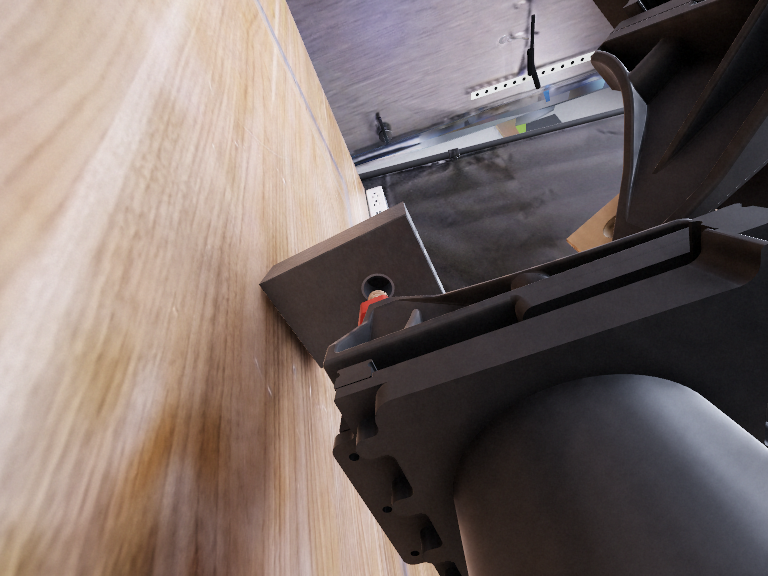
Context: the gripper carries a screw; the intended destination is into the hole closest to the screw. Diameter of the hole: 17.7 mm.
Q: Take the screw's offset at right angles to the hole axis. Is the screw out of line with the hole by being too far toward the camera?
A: No
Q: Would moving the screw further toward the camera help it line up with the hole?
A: Yes
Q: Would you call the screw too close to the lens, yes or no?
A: No
